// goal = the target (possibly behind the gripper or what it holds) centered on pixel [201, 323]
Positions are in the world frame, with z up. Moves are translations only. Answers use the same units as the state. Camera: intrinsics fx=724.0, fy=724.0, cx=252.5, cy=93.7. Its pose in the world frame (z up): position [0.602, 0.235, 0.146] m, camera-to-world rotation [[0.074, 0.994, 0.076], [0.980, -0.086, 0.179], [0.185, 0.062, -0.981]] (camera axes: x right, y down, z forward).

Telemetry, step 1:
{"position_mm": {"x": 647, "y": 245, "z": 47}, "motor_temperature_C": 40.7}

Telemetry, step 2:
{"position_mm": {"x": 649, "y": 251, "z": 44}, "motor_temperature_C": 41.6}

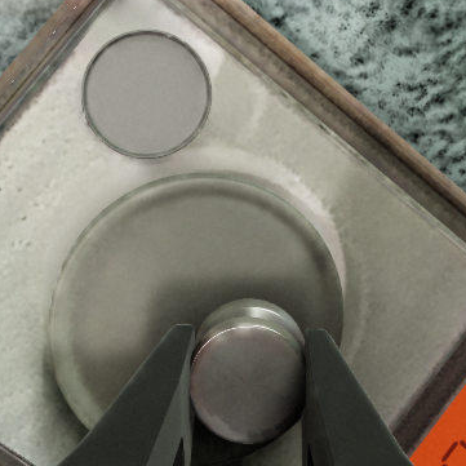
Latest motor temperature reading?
41.6 C
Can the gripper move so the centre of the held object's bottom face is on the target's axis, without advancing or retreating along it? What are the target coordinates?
{"x": 645, "y": 244, "z": 44}
